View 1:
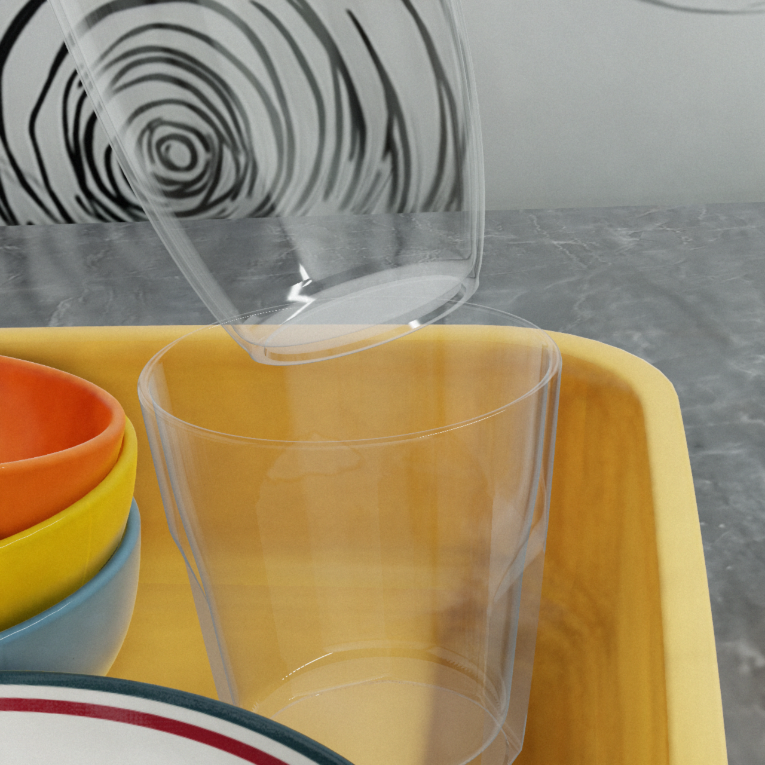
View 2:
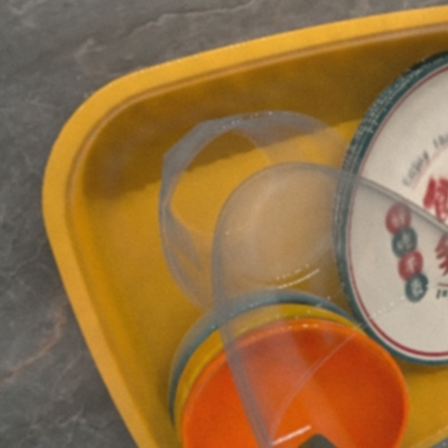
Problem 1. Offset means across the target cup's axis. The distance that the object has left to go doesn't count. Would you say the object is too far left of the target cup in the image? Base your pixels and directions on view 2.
Yes

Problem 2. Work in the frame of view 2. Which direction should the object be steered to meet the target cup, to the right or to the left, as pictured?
It should be steered to the right.

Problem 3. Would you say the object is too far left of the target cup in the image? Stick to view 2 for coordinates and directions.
Yes

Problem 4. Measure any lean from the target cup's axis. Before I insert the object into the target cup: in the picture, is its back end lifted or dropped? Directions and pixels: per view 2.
Dropped

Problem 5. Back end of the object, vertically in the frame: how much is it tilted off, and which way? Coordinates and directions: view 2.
15°, down

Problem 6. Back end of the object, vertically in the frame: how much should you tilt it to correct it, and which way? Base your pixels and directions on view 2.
15°, up

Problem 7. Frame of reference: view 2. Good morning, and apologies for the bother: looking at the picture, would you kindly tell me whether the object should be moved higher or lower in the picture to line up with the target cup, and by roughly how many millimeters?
Lower, by 3 mm

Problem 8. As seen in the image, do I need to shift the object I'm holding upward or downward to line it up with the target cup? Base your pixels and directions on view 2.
downward
